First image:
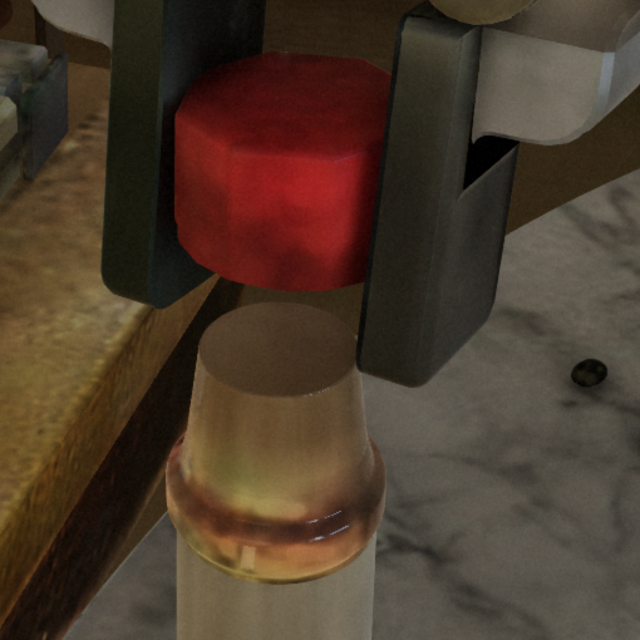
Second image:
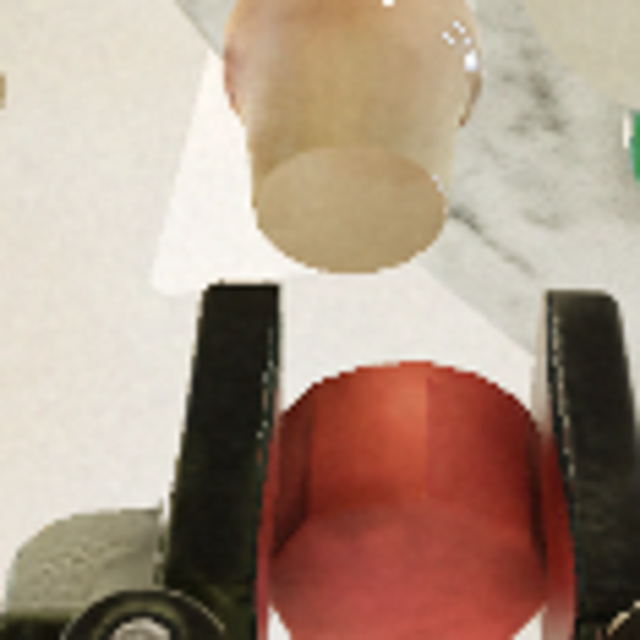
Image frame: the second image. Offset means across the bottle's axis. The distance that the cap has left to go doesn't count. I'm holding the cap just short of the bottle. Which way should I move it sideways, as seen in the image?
Left.
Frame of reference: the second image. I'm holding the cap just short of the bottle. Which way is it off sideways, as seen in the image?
Right.
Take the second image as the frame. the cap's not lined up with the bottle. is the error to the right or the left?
to the right
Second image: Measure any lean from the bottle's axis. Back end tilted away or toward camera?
toward
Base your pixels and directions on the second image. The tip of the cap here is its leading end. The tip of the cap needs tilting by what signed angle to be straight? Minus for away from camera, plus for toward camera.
+4°
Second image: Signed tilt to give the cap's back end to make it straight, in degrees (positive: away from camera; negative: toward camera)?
+4°
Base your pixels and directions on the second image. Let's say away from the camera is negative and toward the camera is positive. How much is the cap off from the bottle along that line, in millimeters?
-7.6 mm
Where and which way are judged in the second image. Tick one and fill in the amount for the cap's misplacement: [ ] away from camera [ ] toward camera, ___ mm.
Away from camera, 7.6 mm
